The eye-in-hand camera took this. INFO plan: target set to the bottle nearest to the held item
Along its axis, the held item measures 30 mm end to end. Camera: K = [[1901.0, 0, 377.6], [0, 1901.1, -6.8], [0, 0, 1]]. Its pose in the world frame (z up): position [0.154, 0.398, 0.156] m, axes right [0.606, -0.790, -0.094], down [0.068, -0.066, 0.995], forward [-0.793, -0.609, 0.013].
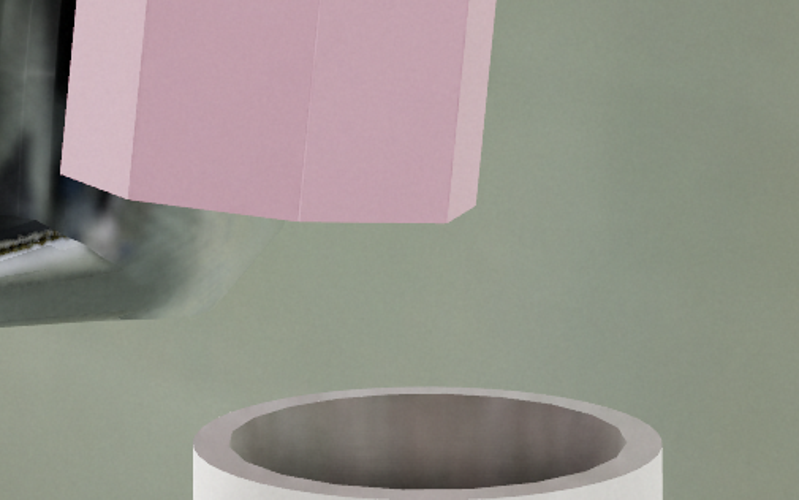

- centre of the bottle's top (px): (272, 191)
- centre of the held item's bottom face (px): (426, 436)
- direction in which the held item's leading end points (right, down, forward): [0.00, -1.00, -0.01]
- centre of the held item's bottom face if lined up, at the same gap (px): (245, 483)
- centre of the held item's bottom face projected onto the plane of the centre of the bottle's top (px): (451, 179)

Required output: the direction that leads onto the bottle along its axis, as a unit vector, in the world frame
[0.00, 0.00, -1.00]

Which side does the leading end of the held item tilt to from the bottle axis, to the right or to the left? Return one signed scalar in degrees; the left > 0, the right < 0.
6

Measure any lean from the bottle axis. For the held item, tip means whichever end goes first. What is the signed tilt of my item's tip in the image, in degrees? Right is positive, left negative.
-6°

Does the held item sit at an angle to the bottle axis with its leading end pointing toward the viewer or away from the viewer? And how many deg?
0°

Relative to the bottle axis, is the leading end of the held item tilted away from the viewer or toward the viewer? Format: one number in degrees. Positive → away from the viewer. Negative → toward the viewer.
0

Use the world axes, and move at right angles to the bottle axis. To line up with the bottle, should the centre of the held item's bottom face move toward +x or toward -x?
+x

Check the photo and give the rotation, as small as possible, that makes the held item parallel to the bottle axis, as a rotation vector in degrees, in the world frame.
[-4, -4, 0]

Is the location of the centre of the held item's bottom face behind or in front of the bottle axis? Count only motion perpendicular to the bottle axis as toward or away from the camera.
behind
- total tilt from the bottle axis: 6°
